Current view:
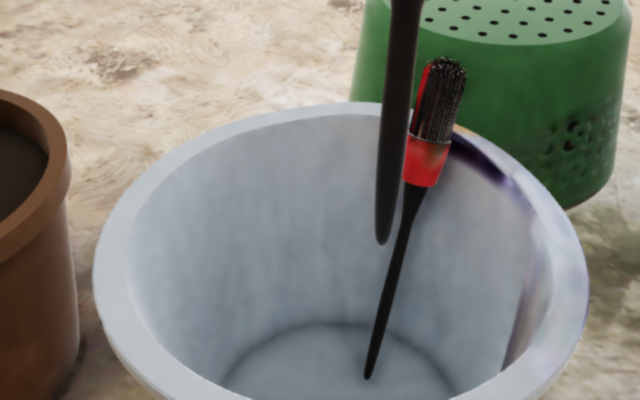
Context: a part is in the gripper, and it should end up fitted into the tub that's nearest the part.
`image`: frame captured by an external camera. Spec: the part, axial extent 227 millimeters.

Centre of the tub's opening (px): [342, 238]
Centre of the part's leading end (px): [381, 241]
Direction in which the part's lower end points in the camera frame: [-0.02, 0.72, 0.70]
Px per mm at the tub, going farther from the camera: 1.4
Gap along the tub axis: 17.5 mm
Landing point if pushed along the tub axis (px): [379, 271]
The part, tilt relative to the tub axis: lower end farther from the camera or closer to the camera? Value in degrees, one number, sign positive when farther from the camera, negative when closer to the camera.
6
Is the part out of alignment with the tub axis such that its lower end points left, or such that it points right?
Left
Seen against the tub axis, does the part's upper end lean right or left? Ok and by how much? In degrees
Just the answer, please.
2° right
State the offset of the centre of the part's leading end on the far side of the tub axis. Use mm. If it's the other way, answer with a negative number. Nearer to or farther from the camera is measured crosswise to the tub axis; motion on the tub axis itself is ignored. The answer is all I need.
-21.0
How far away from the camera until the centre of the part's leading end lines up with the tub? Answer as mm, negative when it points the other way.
21.0
